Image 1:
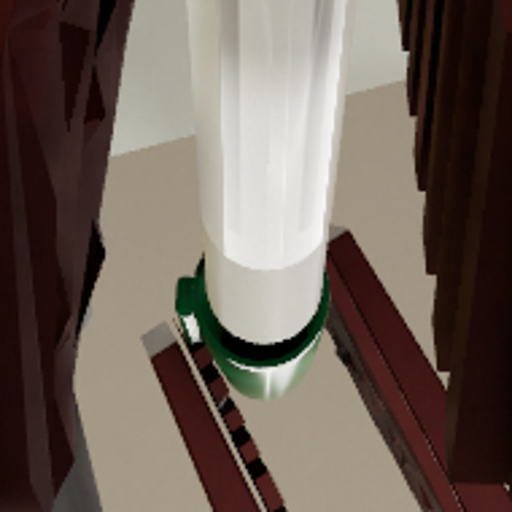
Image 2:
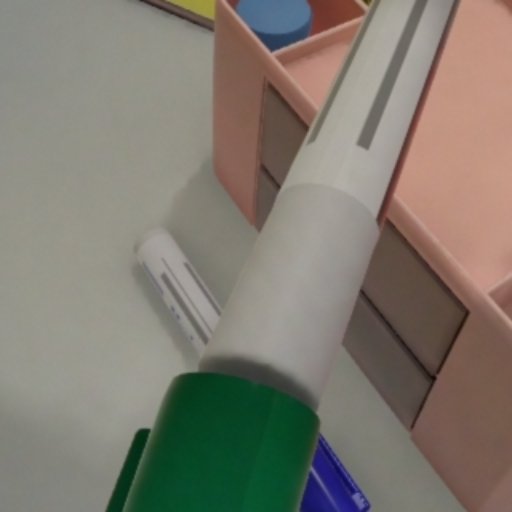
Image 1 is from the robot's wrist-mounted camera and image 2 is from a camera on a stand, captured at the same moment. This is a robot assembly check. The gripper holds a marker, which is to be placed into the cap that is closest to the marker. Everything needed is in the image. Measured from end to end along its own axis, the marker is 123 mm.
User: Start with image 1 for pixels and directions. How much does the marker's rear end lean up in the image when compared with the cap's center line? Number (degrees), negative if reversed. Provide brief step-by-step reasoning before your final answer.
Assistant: Leading end at [264, 283]
50 mm back along its center line: [269, 84]
If it were straight, that would be at [257, 174]
The difference has a component of 92.7 px up in the image
At about 11.89 px/mm, that's 92.7 / 11.89 = 7.8 mm
Its rear end leans asin(7.8 / 50) = 9° that way, so its leading end points down in the image
Answer: 9
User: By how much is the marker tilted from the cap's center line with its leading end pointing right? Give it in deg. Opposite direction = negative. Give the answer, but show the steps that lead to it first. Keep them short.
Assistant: Leading end at [264, 283]
50 mm back along its center line: [269, 84]
If it were straight, that would be at [257, 174]
The difference has a component of 11.9 px right
At about 11.57 px/mm, that's 11.9 / 11.57 = 1.0 mm
Its rear end leans asin(1.0 / 50) = 1° that way, so its leading end points left
Answer: -1
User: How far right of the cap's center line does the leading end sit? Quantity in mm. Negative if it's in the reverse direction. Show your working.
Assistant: Leading end at [264, 283], cap at [260, 290]
Gap along the axis ≈ 1.5 mm
Pushed straight in, it lands at [264, 285]
Its miss has a component of 3.6 px right
Scale that way ≈ 8.63 px/mm
Offset = 3.6 / 8.63 = 0.4 mm
Answer: 0.4
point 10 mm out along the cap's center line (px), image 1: [259, 274]
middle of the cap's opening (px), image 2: [245, 405]
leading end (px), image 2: [255, 393]
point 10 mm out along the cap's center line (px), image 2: [273, 317]
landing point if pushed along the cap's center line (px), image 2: [250, 408]
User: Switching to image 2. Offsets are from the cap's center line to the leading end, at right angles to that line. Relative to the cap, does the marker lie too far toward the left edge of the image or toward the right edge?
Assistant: It lies too far toward the right edge.
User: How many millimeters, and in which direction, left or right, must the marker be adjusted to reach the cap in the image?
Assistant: 0.6 mm, left
